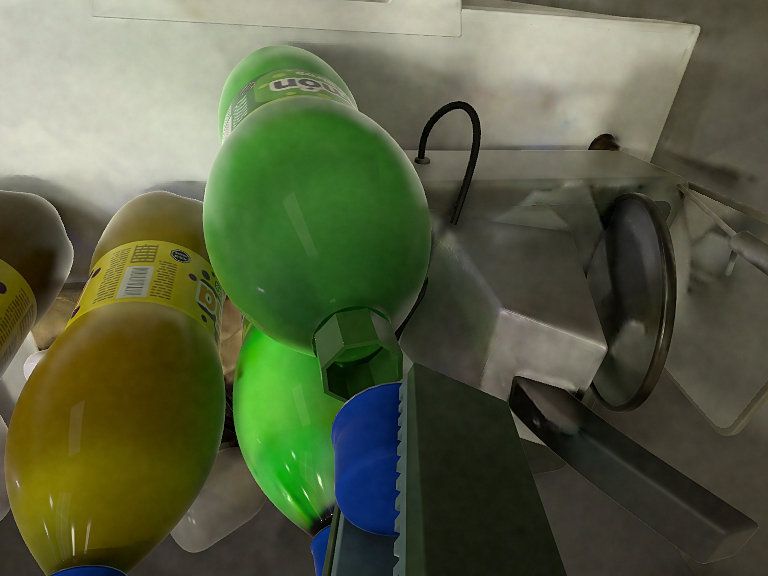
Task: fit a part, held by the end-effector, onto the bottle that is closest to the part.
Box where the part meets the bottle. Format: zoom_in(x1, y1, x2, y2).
zoom_in(300, 280, 560, 540)
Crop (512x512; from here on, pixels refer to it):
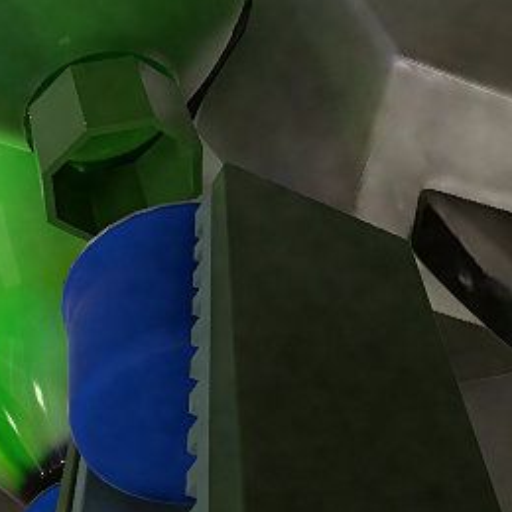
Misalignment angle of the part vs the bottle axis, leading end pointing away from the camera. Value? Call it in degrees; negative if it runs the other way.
+6.0
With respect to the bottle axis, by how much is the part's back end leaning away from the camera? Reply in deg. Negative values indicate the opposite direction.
-6.0
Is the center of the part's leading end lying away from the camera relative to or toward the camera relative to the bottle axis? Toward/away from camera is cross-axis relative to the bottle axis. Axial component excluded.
toward
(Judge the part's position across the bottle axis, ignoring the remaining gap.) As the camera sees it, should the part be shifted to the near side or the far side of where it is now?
the far side
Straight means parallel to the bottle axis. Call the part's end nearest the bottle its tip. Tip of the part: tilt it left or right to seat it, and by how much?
Left by 8.2°
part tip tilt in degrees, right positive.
8.2
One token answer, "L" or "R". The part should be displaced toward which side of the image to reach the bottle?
L
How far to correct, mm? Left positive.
3.8 mm
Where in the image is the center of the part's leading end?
(189, 297)
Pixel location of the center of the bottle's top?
(124, 184)
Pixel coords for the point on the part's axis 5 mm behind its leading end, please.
(194, 329)
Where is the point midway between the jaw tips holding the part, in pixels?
(233, 332)
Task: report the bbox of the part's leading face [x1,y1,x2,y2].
[62, 200, 315, 383]
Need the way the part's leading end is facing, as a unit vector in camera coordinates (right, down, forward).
[-0.08, -0.50, 0.86]
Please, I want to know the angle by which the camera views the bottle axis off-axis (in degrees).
45.2°
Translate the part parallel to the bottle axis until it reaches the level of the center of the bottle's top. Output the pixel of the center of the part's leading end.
(146, 165)
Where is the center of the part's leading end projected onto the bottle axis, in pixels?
(164, 318)
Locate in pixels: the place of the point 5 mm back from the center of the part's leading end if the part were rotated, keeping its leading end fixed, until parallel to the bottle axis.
(200, 330)
